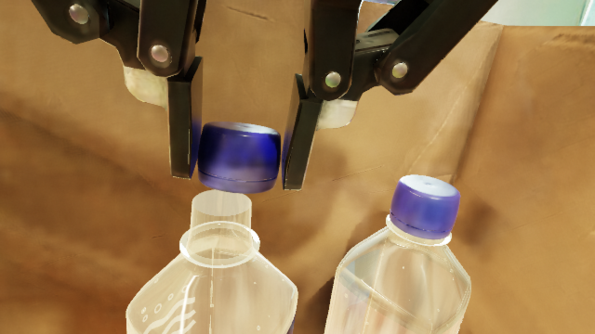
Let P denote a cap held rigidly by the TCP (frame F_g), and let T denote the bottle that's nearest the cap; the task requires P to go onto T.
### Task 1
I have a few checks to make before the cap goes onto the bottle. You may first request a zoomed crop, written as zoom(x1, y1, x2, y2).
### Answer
zoom(170, 120, 310, 260)
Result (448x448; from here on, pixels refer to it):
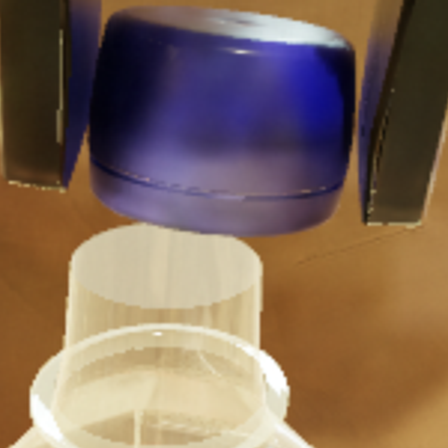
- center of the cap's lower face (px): (216, 199)
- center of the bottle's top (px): (167, 262)
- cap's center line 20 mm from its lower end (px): (233, 37)
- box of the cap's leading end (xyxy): [88, 166, 337, 239]
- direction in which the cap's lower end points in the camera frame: [-0.14, 0.97, 0.21]
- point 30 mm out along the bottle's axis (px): (177, 24)
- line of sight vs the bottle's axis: 63 degrees
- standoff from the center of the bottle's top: 8.1 mm
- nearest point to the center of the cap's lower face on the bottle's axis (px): (169, 201)
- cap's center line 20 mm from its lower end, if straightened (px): (225, 40)
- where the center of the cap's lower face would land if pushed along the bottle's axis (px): (212, 258)
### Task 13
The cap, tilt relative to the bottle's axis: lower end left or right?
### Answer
left
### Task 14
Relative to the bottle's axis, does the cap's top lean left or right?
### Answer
right
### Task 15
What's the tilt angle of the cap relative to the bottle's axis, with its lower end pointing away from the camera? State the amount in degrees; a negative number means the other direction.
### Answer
-7
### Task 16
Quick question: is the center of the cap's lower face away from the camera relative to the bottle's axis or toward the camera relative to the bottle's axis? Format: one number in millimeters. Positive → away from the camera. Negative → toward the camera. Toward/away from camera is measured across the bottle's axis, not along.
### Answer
+1.2
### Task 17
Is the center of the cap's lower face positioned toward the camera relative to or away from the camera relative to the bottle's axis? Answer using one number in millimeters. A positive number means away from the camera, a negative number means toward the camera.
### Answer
+1.2
